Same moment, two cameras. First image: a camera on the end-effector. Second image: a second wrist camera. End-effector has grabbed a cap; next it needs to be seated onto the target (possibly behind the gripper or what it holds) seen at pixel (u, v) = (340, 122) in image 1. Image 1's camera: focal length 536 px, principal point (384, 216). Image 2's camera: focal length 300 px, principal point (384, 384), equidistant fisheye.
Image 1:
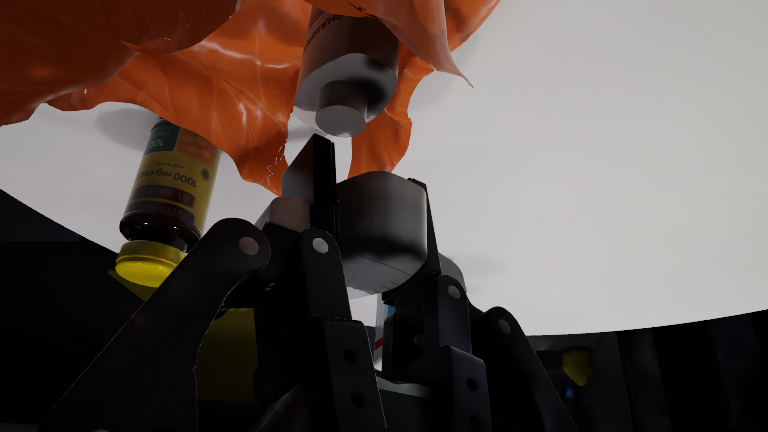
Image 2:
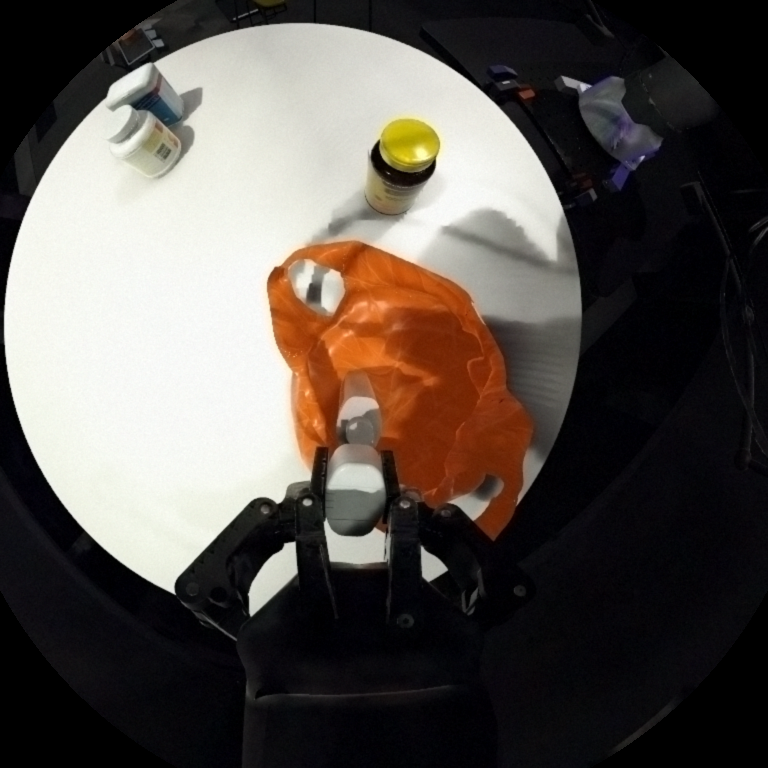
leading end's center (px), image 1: (360, 211)
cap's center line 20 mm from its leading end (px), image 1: (357, 270)
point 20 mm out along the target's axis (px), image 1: (335, 168)
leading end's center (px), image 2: (353, 480)
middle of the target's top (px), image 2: (360, 435)
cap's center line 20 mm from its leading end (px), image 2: (354, 503)
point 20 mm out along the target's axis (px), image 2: (361, 448)
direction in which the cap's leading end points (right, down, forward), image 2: [-0.12, -0.26, 0.96]
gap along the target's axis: 39 mm
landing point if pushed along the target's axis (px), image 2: (351, 449)
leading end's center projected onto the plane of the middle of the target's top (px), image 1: (368, 112)

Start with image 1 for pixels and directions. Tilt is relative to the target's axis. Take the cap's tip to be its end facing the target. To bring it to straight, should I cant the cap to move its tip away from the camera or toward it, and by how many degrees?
Tip toward the camera, 1.8°

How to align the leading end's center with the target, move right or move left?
left

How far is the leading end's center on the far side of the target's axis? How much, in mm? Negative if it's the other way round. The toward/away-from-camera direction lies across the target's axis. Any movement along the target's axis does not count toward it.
-7

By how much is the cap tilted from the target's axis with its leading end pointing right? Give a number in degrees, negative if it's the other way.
-1.0
